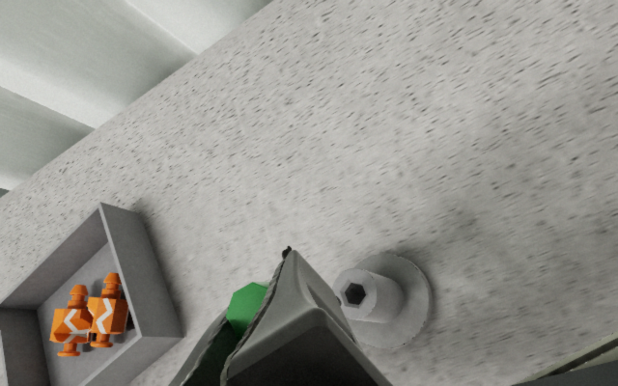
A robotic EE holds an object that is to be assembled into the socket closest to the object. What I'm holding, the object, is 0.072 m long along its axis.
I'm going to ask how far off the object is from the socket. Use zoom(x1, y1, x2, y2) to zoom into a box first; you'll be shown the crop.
zoom(300, 250, 400, 350)
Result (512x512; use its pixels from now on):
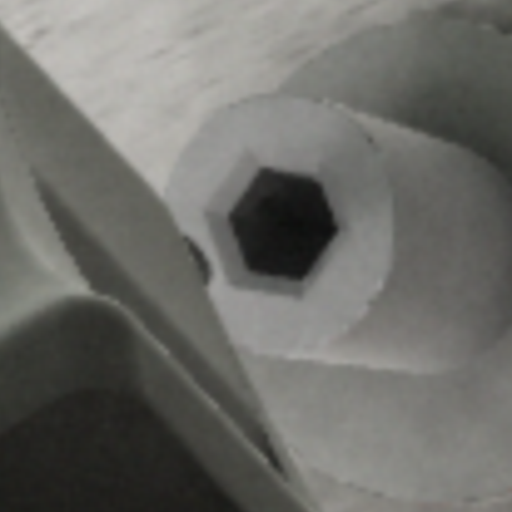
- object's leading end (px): (194, 272)
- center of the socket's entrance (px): (275, 221)
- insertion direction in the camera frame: [0.50, 0.27, 0.82]
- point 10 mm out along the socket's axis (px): (223, 209)
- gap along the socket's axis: 14 mm
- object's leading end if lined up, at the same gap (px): (199, 203)
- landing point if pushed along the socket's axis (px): (271, 285)
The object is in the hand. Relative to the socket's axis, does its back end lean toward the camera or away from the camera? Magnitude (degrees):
Hard to tell from this view: probably between 17 deg toward and 16 deg away. I'd look again from closer, or from another side.
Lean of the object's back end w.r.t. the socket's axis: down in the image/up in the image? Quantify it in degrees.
Can't tell exactly from this view: somewhere between 23 deg up and 10 deg down. I'd look again from closer, or from another side.
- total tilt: 11 deg
